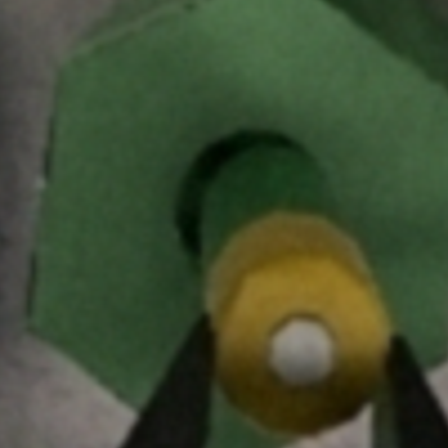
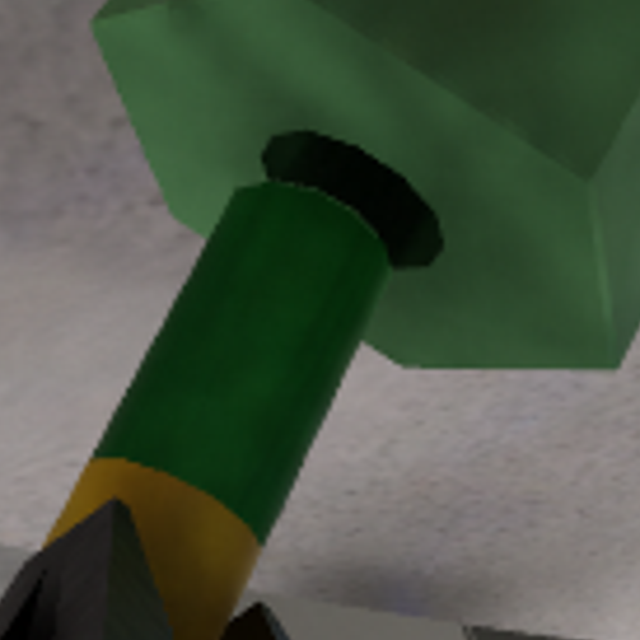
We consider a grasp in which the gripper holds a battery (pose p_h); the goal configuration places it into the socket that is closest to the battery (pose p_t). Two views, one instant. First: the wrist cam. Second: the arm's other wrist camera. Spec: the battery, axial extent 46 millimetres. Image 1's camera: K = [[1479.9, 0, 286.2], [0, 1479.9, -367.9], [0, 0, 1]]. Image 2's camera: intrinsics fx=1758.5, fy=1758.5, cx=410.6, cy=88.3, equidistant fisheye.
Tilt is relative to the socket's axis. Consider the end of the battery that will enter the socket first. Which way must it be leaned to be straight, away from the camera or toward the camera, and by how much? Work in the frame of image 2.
Toward the camera, 4°
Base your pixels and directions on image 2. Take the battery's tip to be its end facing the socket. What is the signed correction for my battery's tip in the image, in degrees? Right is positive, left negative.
5°
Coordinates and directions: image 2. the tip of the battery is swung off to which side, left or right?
left
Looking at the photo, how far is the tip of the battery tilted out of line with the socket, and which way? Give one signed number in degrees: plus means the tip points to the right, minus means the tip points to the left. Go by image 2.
-5°
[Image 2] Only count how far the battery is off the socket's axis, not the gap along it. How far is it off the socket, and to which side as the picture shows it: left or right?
1 mm to the left
